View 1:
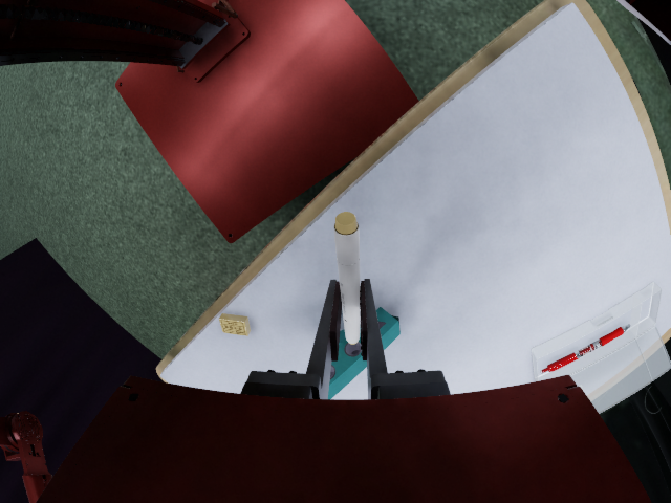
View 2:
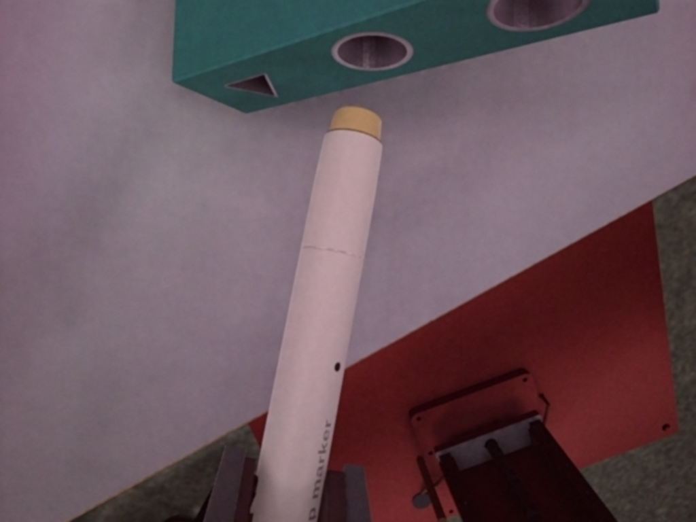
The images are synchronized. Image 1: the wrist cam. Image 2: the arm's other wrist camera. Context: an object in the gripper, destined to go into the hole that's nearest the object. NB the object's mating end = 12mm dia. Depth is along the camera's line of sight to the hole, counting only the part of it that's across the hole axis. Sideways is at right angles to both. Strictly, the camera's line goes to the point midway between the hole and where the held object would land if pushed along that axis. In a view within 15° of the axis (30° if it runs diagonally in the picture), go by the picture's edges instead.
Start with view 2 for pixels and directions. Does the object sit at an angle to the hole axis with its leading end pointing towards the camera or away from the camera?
away
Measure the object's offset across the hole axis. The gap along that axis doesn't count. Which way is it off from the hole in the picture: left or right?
Left
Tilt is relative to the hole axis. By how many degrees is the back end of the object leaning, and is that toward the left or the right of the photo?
9°, toward the left.
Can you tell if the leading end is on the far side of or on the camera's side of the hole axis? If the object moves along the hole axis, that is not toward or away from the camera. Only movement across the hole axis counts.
far side
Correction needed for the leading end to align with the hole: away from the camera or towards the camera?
towards
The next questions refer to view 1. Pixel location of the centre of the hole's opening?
(353, 348)
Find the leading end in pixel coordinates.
(352, 339)
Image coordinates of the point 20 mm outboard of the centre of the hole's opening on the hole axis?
(348, 339)
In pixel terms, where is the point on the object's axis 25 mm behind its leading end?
(352, 327)
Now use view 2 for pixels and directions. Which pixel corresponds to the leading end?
(358, 116)
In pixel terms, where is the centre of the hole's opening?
(372, 52)
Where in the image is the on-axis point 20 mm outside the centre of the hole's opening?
(370, 155)
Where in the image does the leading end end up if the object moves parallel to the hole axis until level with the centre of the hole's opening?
(359, 59)
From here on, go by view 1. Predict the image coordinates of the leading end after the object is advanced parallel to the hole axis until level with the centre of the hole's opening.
(355, 344)
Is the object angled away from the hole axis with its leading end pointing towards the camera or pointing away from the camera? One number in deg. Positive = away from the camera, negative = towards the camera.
6
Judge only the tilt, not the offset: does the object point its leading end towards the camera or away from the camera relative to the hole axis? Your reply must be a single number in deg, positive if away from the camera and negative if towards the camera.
6
